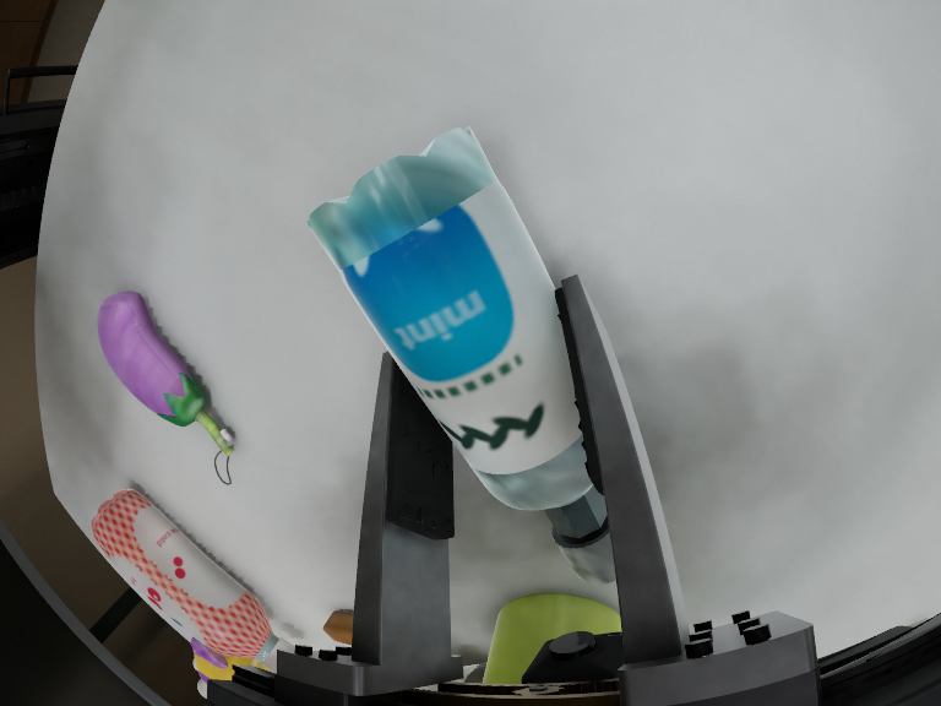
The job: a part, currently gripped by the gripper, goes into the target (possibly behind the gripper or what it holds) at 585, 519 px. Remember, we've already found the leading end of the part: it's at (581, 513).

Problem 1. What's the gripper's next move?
Tilt the part's tail end 8.4° farther from the camera, pivoting on its leading end. Move the part 1.5 mm farther from the camera. Then guide it straight in.
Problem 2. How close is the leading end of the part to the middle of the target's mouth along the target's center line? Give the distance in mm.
4.6 mm
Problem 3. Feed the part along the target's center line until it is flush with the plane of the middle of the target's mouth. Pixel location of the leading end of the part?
(586, 522)
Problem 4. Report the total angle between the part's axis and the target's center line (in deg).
8.4
